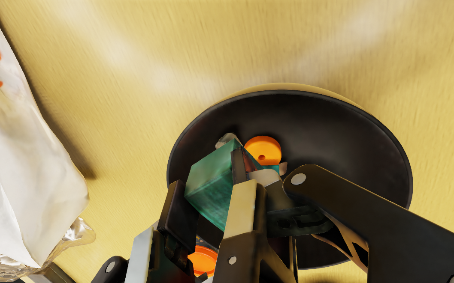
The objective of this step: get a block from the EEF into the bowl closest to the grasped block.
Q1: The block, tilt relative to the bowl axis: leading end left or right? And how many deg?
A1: 7 degrees left
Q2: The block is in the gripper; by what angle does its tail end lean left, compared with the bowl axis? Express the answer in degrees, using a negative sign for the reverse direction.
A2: -7
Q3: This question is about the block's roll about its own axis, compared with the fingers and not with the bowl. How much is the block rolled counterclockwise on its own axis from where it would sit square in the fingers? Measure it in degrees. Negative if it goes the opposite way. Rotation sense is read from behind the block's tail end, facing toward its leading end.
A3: 9
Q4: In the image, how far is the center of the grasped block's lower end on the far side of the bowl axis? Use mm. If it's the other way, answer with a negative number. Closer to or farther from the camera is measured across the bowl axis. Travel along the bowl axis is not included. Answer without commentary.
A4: -33.3
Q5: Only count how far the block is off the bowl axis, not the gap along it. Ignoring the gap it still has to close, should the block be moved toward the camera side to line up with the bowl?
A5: No
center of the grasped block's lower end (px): (231, 171)
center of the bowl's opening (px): (275, 203)
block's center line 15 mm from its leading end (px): (230, 186)
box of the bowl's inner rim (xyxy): [169, 94, 408, 267]
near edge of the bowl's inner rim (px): (300, 94)
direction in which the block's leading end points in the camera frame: [0.08, -0.63, 0.78]
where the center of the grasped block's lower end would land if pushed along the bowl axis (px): (234, 161)
